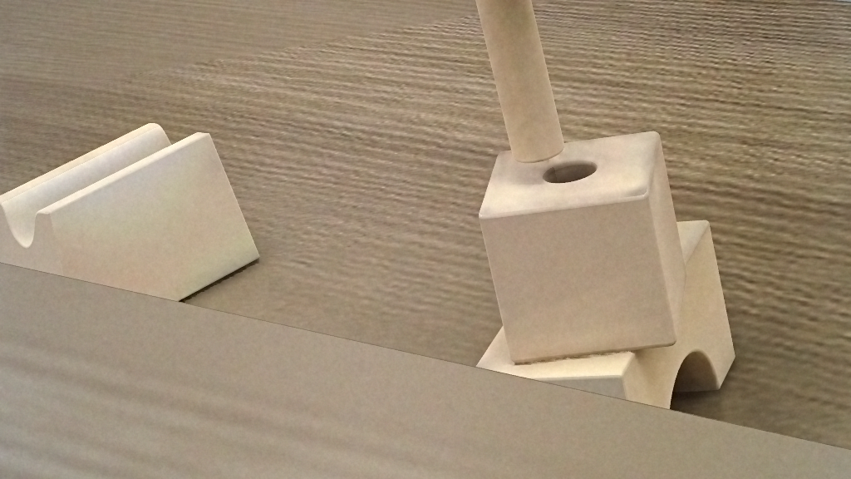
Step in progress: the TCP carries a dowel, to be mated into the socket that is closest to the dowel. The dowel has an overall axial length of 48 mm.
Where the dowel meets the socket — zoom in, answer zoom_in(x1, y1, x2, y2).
zoom_in(340, 0, 620, 280)
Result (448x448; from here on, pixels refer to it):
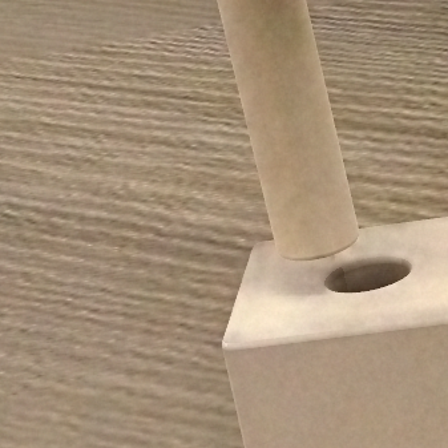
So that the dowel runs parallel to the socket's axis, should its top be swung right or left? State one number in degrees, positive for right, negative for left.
1
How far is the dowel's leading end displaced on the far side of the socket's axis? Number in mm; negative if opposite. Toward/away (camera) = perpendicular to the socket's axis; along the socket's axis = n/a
-0.3
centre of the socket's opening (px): (367, 272)
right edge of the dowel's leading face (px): (360, 235)
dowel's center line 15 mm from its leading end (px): (289, 119)
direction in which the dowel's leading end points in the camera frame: [0.23, 0.90, 0.38]
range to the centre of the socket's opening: 47.8 cm
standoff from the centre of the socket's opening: 4.6 mm
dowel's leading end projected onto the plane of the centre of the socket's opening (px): (327, 282)
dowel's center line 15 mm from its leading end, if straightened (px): (291, 119)
